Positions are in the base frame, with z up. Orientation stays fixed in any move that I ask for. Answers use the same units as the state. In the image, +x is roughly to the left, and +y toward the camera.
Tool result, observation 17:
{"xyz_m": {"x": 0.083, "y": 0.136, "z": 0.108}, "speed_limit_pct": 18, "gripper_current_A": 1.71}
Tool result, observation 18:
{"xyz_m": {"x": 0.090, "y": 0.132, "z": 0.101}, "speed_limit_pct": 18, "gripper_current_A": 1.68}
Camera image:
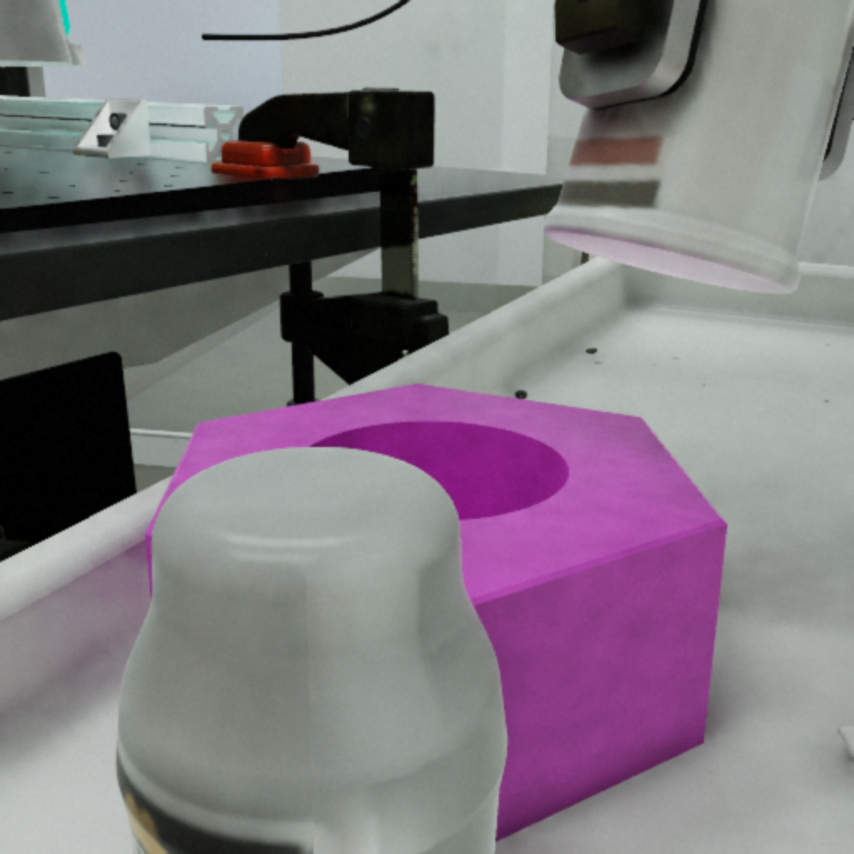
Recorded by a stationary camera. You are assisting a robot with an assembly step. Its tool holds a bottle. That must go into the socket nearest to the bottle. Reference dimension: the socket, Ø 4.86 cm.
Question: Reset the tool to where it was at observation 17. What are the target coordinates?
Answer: {"x": 0.083, "y": 0.136, "z": 0.108}
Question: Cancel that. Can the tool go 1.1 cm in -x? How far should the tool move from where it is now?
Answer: {"x": -0.011, "y": 0.000, "z": 0.000}
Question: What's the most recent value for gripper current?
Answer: 1.68 A
